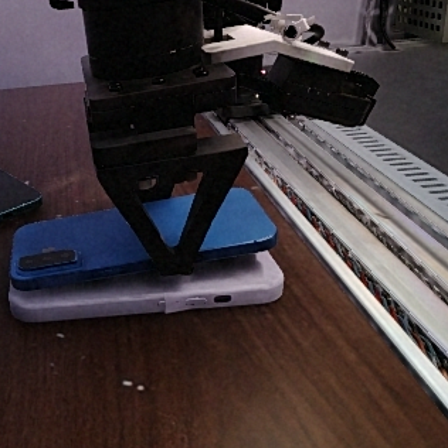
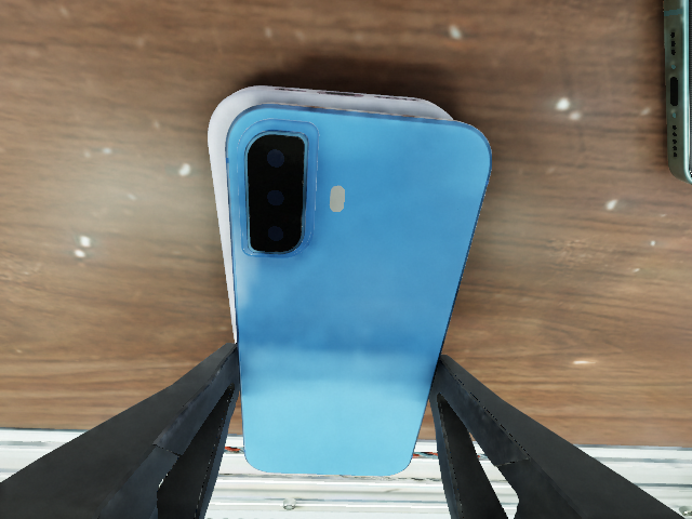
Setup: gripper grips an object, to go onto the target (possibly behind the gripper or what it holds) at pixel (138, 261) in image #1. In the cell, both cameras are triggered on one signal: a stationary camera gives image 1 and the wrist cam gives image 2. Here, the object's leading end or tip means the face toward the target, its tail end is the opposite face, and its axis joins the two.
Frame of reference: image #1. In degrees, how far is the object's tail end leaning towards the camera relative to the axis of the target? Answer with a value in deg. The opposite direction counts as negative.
1.0

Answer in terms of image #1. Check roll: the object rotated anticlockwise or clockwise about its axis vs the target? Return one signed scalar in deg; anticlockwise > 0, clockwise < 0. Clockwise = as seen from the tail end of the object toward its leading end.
-1.0

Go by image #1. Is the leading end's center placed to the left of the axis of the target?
Yes

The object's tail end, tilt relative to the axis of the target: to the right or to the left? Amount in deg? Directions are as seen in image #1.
6.0° left

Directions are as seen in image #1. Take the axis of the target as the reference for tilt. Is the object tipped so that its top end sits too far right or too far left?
left

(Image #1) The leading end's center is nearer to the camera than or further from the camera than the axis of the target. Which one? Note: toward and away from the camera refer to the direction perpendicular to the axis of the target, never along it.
Further

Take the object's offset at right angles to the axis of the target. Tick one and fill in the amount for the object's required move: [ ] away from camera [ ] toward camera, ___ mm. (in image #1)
Toward camera, 5.1 mm
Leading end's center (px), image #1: [136, 241]
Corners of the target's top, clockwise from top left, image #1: [13, 243], [249, 222], [292, 283], [7, 307]
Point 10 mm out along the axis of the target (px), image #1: [138, 246]
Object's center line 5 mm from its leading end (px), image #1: [135, 234]
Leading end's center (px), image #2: [341, 330]
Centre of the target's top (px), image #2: [327, 311]
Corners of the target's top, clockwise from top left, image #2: [198, 87], [476, 109], [394, 426], [244, 423]
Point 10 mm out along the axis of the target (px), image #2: [326, 329]
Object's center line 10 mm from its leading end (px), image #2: [341, 349]
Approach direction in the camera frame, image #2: [-0.02, -0.54, 0.84]
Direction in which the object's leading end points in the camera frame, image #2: [-0.02, -0.45, 0.89]
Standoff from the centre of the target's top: 10.3 mm
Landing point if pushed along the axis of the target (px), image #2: [340, 311]
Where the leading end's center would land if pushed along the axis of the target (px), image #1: [136, 257]

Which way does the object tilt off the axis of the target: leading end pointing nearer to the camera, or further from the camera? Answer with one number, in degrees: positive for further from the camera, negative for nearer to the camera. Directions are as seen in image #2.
6.1

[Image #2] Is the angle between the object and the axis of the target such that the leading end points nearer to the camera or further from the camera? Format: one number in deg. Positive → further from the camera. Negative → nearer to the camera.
6.1

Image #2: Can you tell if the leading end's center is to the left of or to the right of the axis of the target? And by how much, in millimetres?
5.2 mm right

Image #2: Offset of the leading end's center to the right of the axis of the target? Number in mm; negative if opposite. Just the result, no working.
5.2
